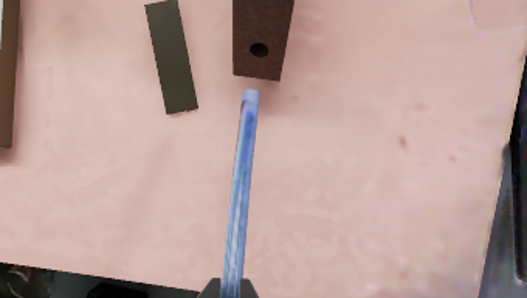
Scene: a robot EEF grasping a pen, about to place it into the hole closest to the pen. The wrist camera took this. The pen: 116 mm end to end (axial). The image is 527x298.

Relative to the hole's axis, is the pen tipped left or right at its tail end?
Right
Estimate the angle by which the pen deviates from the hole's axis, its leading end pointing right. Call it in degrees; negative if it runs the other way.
-3
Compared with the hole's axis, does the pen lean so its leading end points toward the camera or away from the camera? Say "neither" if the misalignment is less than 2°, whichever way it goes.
Toward
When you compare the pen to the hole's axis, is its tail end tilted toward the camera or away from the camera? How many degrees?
Away, 4°
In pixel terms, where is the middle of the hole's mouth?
(259, 50)
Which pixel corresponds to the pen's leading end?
(250, 94)
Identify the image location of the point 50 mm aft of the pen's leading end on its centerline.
(239, 206)
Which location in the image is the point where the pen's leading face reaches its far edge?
(250, 99)
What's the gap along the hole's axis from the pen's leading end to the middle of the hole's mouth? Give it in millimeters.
22.4 mm
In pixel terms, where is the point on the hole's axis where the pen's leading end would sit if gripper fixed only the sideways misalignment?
(252, 89)
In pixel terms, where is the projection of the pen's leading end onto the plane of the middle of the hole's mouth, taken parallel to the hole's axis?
(257, 55)
